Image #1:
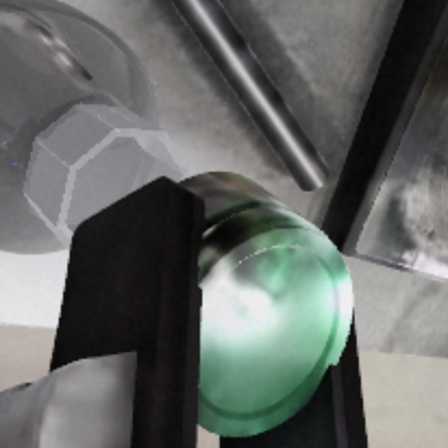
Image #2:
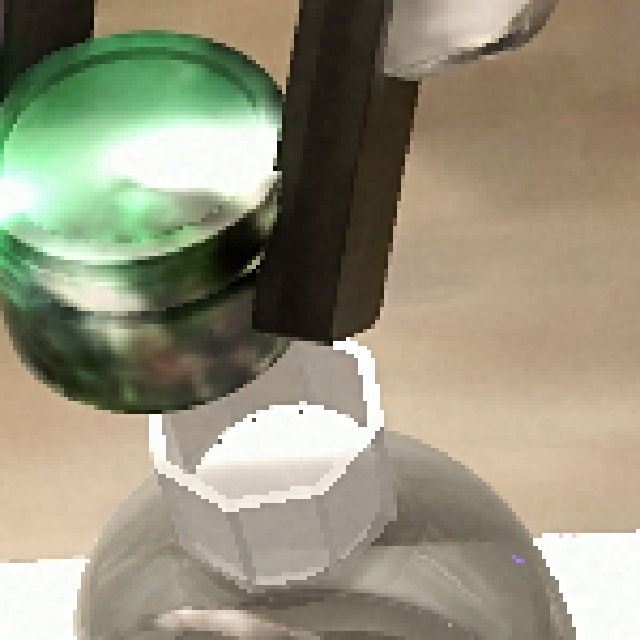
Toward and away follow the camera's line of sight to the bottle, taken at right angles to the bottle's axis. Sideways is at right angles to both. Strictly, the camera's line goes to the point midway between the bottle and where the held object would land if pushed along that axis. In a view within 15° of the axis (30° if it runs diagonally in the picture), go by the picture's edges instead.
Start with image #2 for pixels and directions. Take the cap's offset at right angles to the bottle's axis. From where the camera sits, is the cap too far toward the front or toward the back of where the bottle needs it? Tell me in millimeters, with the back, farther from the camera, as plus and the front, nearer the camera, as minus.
+6.3 mm
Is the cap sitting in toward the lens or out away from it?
out
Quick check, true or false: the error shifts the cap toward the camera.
False
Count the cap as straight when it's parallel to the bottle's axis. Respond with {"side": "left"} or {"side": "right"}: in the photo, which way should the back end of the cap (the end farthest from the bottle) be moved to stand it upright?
{"side": "left"}
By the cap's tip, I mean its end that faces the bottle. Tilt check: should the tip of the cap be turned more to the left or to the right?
right
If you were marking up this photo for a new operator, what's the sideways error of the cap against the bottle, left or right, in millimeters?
Left, 6.9 mm
